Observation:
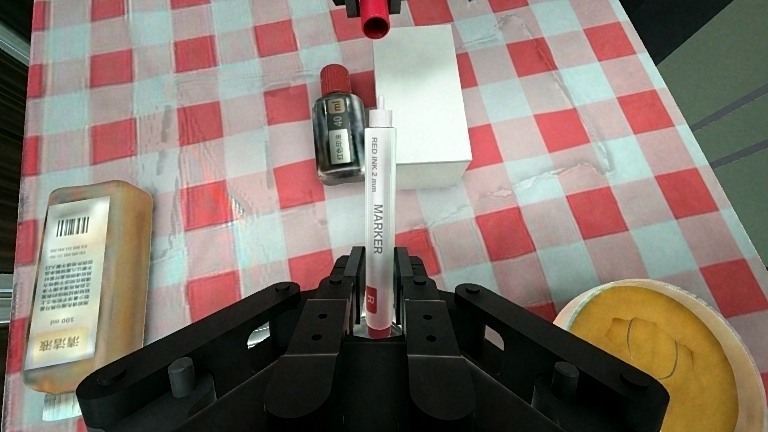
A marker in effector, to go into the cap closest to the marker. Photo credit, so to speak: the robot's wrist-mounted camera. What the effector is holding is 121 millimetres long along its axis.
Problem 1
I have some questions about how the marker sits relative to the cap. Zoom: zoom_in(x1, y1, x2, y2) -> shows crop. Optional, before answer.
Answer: zoom_in(290, 0, 500, 210)
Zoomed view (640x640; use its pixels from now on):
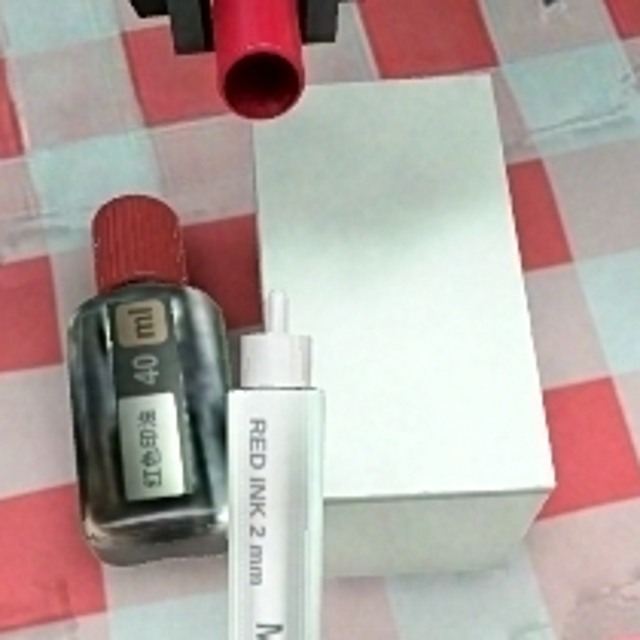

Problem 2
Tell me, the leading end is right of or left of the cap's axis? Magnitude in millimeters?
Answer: left, 0.5 mm

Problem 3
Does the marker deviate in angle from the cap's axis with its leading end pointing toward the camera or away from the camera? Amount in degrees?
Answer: toward, 28 degrees

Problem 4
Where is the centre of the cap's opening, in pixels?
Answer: [261, 86]

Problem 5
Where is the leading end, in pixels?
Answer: [277, 288]

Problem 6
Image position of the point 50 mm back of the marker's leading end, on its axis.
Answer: [274, 622]

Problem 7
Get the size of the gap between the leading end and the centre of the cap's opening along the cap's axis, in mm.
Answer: 36.8 mm

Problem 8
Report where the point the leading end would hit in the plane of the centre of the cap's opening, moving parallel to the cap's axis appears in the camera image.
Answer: [258, 86]

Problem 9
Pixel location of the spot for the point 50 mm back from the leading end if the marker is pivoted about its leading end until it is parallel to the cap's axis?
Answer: [307, 612]

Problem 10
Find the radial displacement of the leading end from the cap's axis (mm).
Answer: 0.5 mm
